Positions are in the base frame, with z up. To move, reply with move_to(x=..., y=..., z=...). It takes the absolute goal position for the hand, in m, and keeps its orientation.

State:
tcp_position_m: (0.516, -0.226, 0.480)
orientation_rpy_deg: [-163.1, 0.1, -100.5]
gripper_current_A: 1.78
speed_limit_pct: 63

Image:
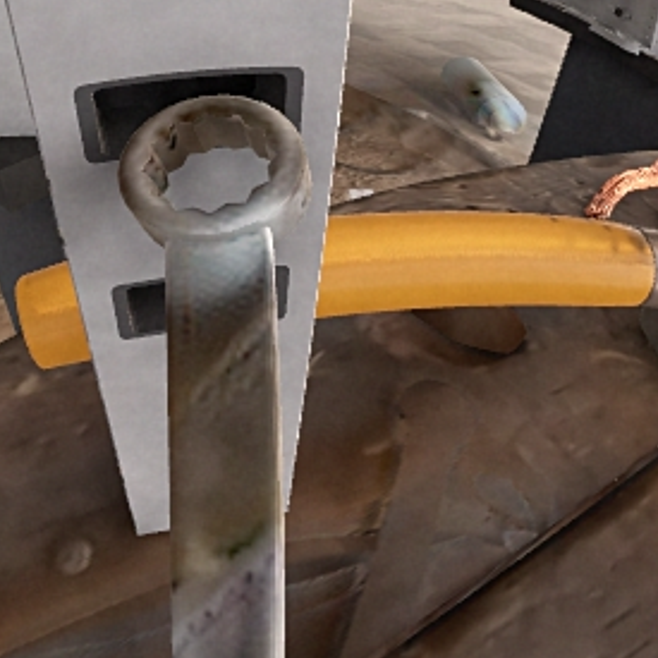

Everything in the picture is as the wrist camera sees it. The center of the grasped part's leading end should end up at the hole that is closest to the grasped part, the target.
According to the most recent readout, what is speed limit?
63%
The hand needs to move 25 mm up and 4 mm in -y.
move_to(x=0.516, y=-0.230, z=0.505)
